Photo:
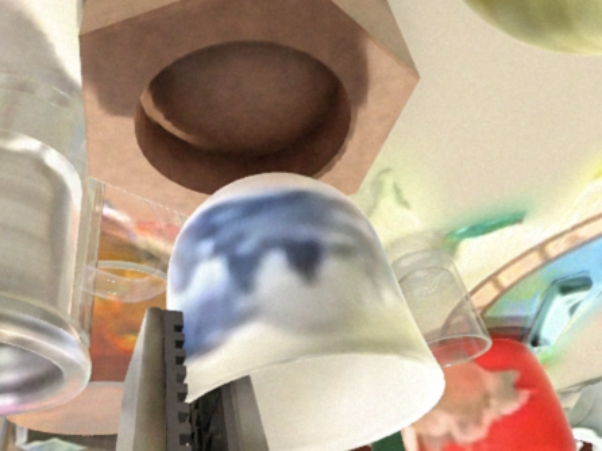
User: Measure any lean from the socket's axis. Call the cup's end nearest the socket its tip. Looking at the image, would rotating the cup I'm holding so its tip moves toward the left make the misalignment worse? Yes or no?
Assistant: Yes
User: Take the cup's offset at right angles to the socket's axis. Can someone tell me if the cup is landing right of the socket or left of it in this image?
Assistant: It's landing right of it.
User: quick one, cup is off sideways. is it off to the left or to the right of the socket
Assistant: to the right
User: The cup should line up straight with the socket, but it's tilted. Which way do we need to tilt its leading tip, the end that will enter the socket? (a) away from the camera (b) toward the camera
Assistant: b
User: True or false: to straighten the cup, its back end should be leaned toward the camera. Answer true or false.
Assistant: false
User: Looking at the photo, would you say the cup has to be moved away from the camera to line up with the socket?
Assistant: No
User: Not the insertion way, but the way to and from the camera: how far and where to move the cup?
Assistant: 17.6 mm closer to the camera
